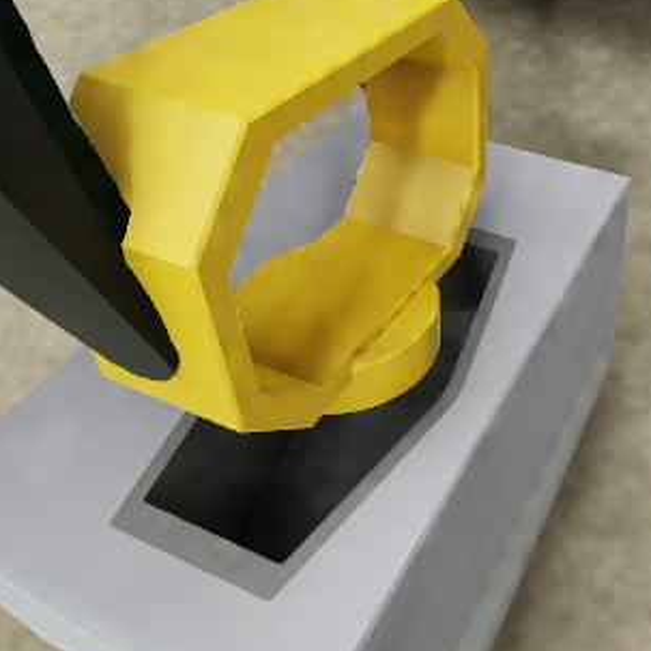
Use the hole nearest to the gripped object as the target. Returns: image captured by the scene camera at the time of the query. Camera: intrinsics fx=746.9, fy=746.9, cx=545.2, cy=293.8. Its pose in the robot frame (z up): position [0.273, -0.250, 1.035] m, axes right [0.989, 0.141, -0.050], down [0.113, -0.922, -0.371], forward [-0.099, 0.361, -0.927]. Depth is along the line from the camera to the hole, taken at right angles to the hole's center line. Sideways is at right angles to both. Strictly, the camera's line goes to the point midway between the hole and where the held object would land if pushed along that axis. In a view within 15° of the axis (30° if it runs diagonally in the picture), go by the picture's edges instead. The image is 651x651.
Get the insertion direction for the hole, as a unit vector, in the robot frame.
[0.00, -0.39, -0.92]
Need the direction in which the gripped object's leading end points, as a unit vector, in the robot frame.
[-0.04, -0.48, -0.88]
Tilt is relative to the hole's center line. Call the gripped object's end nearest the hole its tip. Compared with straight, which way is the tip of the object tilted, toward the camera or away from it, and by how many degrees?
Toward the camera, 4°
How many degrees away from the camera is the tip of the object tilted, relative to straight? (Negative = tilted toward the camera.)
-4°
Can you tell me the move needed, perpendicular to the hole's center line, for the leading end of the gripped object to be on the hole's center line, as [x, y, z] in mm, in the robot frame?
[-0.1, 0.3, -0.1]
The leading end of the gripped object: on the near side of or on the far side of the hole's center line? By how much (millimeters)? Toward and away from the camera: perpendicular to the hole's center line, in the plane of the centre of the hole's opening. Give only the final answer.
0.3 mm to the near side
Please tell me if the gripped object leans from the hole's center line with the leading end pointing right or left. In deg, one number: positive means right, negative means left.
-5
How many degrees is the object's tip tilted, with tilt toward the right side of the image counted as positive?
-5°
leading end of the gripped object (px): (342, 341)
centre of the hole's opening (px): (347, 358)
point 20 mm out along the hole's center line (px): (314, 239)
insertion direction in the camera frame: [-0.01, 0.70, 0.71]
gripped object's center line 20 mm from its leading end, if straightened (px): (307, 214)
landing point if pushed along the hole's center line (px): (347, 360)
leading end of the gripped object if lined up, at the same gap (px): (342, 339)
